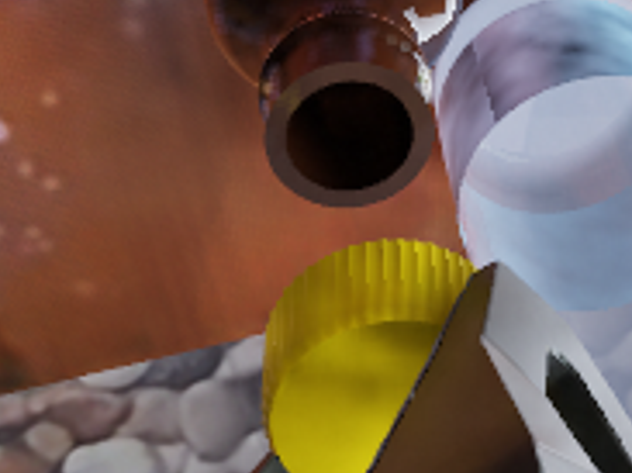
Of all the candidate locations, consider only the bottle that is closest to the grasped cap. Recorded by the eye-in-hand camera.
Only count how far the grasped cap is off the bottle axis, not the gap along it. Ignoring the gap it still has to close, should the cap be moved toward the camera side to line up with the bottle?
Yes
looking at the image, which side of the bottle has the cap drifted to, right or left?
right
